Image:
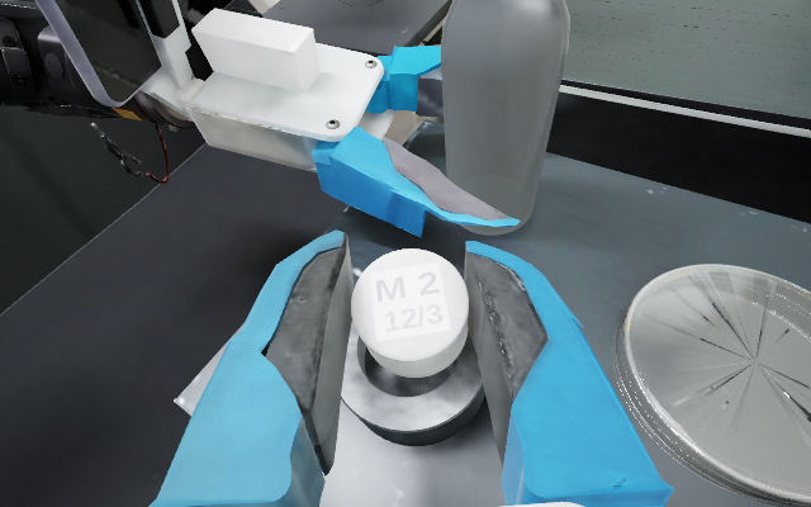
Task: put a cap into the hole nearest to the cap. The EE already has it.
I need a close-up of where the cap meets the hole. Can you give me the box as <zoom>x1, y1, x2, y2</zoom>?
<zoom>330, 210, 540, 420</zoom>
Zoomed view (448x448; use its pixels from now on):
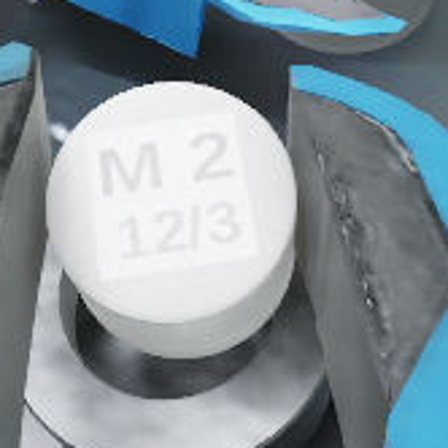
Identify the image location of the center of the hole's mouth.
[167, 284]
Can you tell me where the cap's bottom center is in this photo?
[182, 241]
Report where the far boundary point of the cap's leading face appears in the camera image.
[153, 143]
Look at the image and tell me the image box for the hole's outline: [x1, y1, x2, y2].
[58, 186, 278, 399]
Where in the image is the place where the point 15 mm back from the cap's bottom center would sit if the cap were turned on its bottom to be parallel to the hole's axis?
[173, 203]
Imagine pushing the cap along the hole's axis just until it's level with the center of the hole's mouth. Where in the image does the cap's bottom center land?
[189, 270]
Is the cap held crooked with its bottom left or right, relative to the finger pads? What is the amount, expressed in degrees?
1 deg right
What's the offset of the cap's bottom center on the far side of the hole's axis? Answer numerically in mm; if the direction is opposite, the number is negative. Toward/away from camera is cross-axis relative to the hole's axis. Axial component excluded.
2
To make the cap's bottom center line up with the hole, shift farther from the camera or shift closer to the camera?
closer
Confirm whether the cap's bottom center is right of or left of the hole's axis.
right
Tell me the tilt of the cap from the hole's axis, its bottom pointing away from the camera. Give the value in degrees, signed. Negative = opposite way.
9
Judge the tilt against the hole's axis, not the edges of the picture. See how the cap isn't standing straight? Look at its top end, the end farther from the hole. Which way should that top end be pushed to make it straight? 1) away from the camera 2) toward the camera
1
